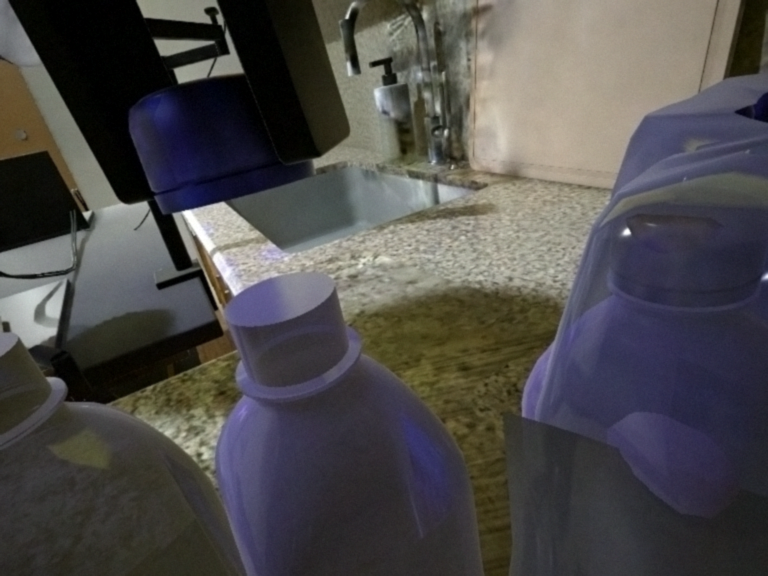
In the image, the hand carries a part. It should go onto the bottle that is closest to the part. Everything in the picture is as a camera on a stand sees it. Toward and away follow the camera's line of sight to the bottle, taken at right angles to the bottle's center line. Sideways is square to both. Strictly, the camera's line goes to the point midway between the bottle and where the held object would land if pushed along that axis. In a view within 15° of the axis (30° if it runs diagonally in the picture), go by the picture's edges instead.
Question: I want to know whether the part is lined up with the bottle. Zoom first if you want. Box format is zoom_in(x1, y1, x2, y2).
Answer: zoom_in(40, 50, 500, 510)
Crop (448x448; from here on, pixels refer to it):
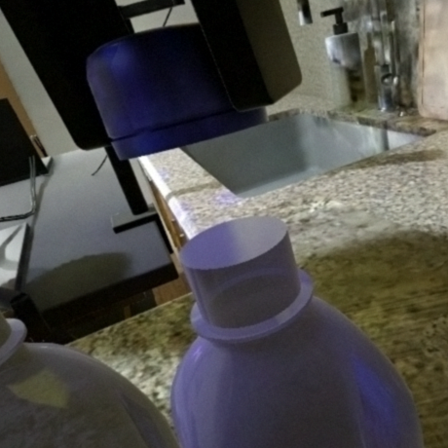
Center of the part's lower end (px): (197, 138)
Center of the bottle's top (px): (233, 239)
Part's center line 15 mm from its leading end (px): (171, 62)
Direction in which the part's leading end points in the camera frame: [0.23, 0.92, 0.32]
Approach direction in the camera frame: [0.17, 0.88, 0.44]
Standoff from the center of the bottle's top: 25.1 mm
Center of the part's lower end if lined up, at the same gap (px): (200, 136)
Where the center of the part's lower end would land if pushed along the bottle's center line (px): (231, 244)
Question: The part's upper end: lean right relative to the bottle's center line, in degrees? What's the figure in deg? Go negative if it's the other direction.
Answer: -1
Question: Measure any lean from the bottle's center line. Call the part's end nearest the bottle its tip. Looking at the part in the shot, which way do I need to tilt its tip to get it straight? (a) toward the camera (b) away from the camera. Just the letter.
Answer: b
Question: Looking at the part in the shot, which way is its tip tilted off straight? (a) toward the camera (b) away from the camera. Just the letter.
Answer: a
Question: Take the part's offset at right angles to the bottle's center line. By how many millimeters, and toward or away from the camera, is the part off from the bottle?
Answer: 2.3 mm toward the camera.
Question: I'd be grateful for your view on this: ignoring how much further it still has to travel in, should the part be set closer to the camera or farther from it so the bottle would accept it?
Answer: farther
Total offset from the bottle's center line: 2.4 mm
